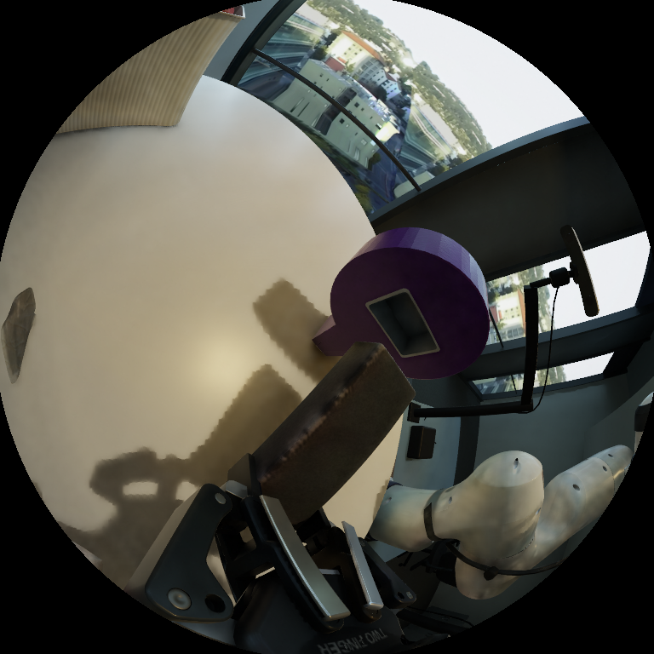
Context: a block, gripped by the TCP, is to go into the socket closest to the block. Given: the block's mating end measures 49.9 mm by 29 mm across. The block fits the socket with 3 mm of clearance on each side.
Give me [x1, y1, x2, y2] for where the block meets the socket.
[110, 130, 510, 530]
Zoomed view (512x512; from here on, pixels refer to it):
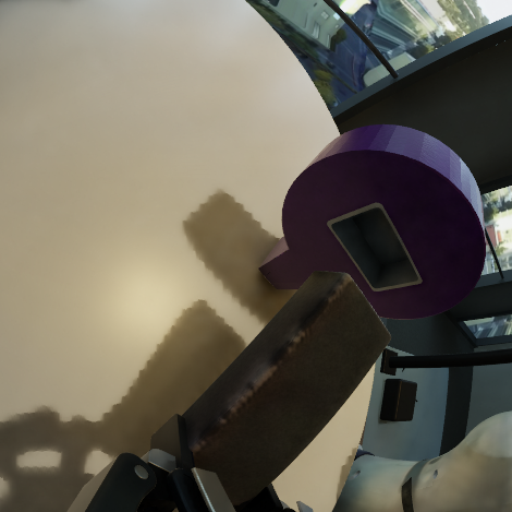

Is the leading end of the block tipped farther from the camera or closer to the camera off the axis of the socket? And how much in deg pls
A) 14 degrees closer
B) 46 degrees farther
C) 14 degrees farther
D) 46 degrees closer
A

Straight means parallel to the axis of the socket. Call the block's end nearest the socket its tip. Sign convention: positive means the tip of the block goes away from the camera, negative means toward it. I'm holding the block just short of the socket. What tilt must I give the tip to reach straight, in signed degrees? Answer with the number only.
14

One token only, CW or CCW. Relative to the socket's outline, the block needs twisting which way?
CW

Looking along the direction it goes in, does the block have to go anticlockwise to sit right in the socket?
No

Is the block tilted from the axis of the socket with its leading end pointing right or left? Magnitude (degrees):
14 degrees right

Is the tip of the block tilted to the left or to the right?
The tip is tilted to the right.

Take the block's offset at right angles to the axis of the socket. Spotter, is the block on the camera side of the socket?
No

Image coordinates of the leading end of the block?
(356, 302)

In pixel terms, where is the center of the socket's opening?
(377, 252)

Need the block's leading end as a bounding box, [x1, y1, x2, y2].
[314, 268, 395, 335]

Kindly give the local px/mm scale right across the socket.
1.7

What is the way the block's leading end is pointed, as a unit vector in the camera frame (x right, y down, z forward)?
[0.66, -0.69, 0.31]

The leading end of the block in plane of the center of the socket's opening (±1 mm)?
No

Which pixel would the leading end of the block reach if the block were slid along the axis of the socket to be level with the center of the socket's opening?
(375, 255)
